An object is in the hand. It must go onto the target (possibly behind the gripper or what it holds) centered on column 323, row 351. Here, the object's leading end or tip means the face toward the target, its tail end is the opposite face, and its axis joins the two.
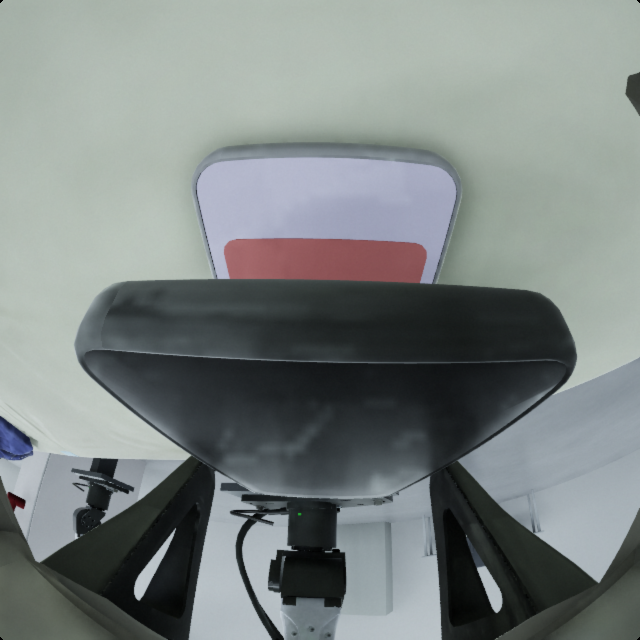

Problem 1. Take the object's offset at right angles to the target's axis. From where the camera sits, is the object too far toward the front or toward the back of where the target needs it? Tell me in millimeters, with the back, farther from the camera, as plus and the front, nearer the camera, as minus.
-3.2 mm

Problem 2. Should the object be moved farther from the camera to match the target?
Yes

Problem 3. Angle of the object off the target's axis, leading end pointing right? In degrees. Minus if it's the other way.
0

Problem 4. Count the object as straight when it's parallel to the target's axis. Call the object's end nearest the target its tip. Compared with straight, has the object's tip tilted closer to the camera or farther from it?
Closer to the camera.

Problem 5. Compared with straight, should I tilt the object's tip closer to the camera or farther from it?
Farther from the camera.

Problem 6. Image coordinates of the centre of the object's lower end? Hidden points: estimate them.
(323, 447)

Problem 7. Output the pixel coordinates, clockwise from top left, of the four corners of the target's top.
(181, 158), (472, 164), (382, 428), (260, 425)

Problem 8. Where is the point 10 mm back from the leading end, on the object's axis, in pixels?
(322, 476)

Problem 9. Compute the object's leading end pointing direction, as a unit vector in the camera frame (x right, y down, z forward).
[0.03, -0.79, 0.61]

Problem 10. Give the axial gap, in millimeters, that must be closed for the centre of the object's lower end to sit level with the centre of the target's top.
42.7 mm

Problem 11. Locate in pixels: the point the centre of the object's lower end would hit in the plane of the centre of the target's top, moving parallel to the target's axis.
(325, 346)

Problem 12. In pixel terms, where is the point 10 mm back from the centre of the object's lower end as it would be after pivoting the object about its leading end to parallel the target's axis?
(322, 475)
